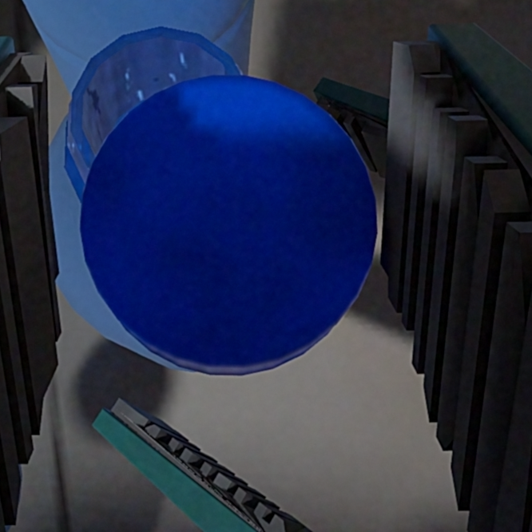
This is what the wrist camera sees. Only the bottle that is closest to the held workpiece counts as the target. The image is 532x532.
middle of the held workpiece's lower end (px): (227, 235)
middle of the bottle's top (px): (160, 110)
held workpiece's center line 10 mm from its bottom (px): (227, 217)
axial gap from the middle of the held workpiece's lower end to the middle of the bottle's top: 15 mm
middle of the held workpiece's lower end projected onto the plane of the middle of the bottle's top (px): (225, 257)
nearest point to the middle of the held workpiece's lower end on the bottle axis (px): (151, 68)

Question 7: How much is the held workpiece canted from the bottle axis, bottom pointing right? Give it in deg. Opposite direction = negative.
0

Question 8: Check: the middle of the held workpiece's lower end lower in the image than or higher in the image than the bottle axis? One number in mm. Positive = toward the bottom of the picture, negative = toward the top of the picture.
+20

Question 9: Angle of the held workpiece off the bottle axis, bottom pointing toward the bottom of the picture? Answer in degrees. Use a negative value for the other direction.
0
